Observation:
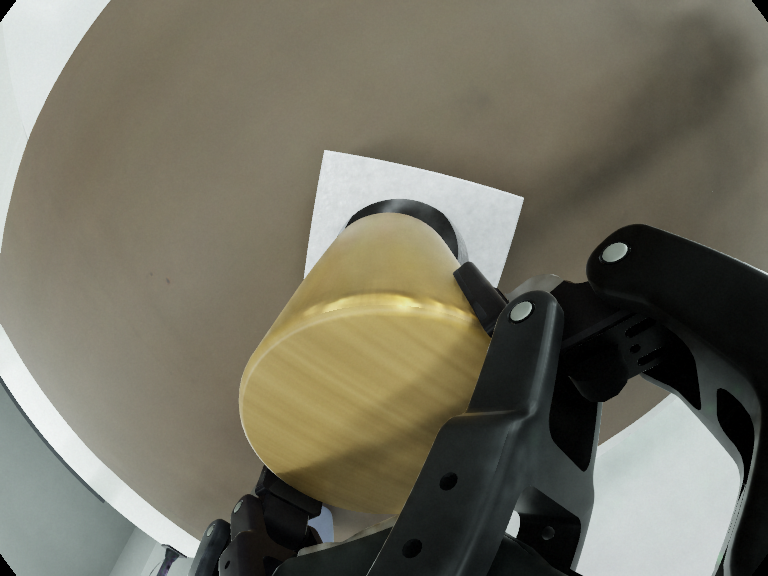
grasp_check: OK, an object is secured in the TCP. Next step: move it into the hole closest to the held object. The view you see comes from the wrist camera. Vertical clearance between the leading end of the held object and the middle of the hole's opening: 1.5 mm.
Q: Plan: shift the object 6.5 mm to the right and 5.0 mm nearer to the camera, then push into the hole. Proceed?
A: Yes. It's already straight, so go ahead.

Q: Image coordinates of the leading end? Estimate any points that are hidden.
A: [389, 276]

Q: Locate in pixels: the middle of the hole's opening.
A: [400, 268]

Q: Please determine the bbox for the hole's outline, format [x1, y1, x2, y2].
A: [331, 198, 468, 329]

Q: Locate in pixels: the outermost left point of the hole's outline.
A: [330, 267]

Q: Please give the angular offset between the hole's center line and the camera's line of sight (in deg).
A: 17°

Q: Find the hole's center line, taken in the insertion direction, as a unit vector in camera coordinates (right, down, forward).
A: [0.04, -0.35, 0.94]

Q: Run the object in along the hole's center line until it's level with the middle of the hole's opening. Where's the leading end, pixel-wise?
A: [389, 275]
